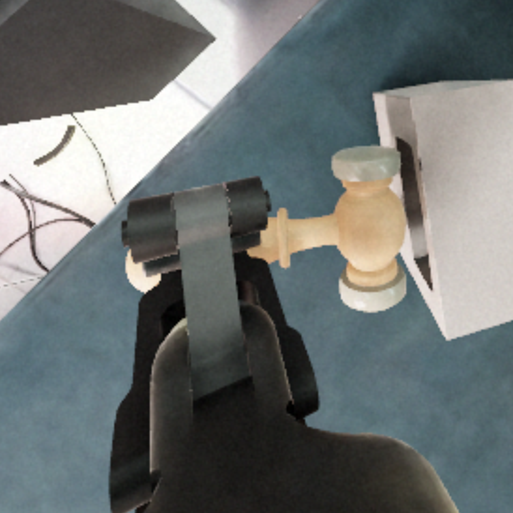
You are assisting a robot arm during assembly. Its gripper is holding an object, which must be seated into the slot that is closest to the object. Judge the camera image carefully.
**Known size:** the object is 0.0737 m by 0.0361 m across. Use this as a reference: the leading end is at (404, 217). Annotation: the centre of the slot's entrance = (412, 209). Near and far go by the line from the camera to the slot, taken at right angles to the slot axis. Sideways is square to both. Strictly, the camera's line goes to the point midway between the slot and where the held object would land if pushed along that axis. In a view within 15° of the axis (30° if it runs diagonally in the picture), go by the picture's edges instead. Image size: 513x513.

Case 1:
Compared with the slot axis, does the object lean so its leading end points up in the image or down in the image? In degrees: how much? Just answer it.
down, 4°

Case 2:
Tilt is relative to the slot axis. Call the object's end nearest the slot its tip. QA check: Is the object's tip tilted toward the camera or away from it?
The tip is tilted 6° away from the camera.
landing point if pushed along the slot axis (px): (414, 214)
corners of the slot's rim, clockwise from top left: (394, 134), (412, 145), (435, 298), (413, 260)

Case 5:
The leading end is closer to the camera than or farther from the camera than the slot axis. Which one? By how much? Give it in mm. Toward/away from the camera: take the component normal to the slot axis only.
Hard to tell from this view: probably between 7.0 mm closer and 12.0 mm farther. I'd look again from closer, or from another side.
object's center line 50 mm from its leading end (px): (304, 233)

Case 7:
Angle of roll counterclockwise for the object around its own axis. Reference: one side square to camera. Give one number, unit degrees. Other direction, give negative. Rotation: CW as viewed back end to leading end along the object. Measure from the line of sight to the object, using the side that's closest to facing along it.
-23
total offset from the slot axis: 3.3 mm
